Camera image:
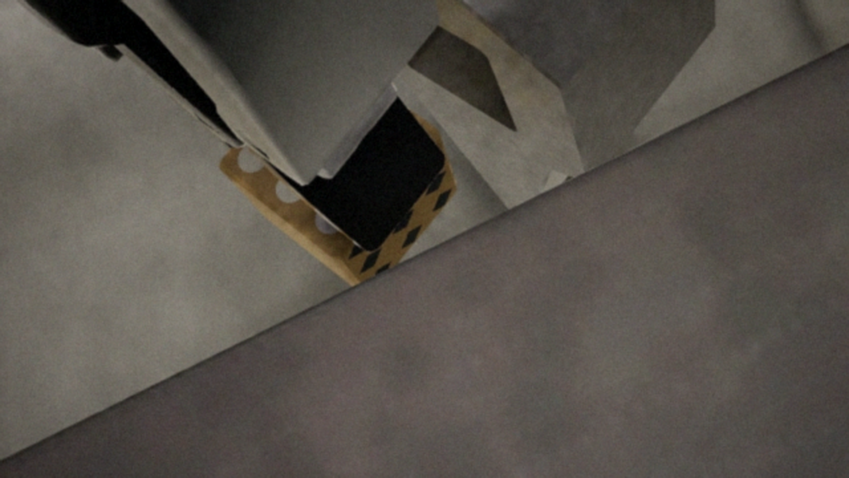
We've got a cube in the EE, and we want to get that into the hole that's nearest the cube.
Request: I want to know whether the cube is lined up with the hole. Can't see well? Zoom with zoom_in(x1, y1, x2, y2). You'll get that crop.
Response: zoom_in(280, 0, 630, 350)
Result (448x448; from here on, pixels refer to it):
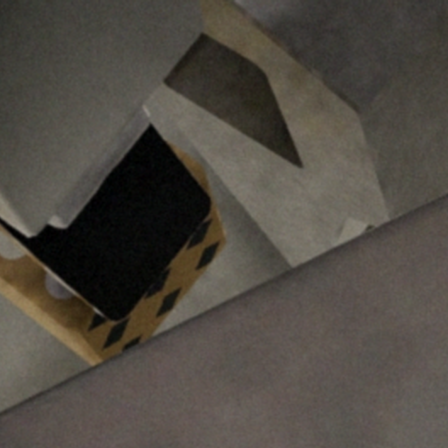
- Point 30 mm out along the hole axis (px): (82, 226)

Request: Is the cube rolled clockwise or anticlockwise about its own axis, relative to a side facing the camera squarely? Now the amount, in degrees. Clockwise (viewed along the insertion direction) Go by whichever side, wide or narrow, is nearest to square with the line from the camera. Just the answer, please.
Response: 23° anticlockwise
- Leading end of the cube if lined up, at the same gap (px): (142, 153)

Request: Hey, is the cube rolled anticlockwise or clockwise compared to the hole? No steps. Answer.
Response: Clockwise

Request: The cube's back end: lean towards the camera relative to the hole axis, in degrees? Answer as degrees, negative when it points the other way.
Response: 1
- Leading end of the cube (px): (146, 152)
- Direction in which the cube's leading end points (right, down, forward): [0.63, -0.76, 0.14]

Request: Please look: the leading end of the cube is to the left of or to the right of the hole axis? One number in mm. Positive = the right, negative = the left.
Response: 0
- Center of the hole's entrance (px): (206, 76)
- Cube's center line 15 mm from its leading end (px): (81, 228)
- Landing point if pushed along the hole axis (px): (211, 73)
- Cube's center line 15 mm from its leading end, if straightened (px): (82, 229)
